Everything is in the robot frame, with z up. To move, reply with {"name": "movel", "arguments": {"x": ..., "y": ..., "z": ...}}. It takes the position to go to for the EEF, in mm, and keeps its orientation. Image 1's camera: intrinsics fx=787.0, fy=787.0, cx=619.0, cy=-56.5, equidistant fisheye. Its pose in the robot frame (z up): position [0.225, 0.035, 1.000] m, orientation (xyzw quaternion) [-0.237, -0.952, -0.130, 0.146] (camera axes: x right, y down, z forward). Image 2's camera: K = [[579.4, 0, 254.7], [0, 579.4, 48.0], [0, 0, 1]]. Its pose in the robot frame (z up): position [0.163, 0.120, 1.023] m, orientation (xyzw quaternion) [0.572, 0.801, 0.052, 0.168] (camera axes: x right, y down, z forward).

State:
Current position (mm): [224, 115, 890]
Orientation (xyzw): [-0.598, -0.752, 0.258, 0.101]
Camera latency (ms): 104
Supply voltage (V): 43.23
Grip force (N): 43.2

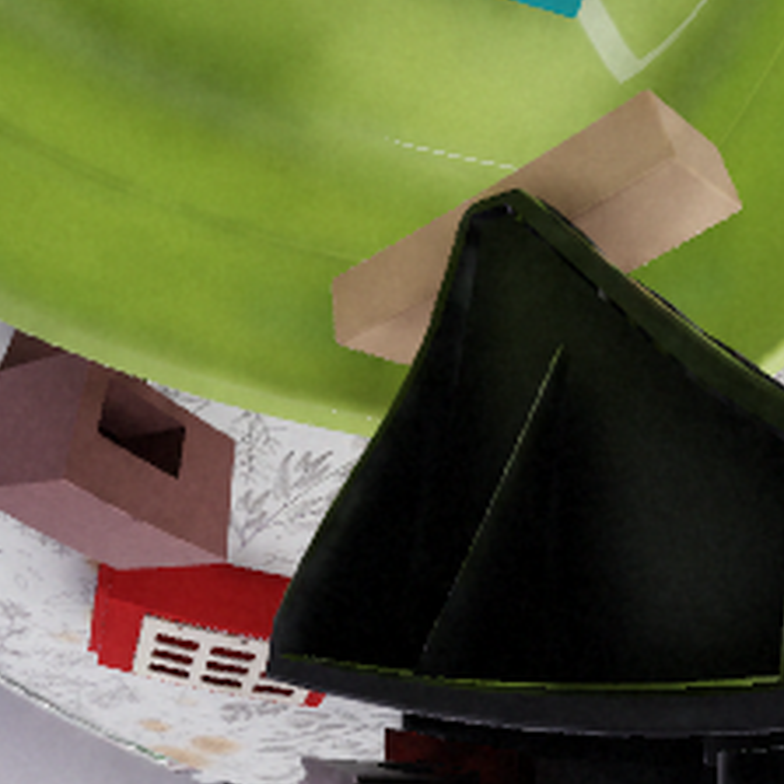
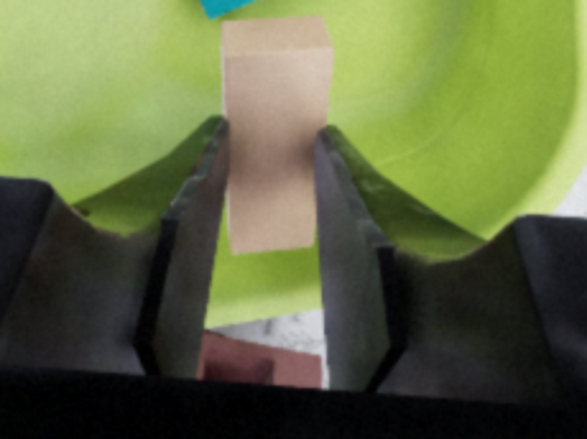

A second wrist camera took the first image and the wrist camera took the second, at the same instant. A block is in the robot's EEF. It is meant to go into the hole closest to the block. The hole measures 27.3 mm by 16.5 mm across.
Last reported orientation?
[-0.598, -0.752, 0.258, 0.101]

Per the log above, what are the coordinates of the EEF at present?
[224, 115, 890]
